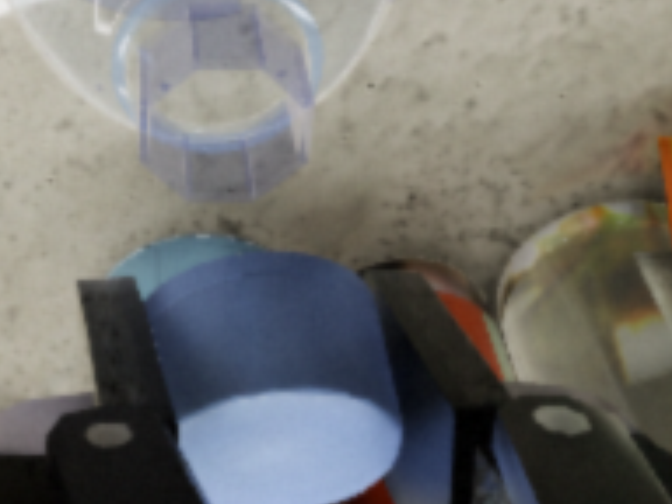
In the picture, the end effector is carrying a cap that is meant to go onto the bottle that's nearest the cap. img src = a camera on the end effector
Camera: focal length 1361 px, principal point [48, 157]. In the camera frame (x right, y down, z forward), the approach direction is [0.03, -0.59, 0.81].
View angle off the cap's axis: 56°
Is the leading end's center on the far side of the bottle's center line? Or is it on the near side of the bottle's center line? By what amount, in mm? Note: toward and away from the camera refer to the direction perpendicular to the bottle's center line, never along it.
10.1 mm to the far side
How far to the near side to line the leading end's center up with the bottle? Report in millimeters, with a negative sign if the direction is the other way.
10.1
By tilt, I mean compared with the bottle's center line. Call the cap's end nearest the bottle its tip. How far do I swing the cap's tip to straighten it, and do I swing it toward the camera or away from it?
13°, away from the camera
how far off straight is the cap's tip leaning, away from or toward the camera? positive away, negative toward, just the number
-13°
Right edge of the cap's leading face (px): [377, 308]
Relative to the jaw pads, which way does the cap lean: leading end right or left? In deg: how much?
1° right
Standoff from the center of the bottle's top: 26.8 mm
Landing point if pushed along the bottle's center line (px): [235, 192]
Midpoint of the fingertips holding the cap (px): [245, 346]
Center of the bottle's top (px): [225, 133]
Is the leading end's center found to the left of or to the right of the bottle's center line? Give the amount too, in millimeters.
0.3 mm right
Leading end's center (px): [253, 325]
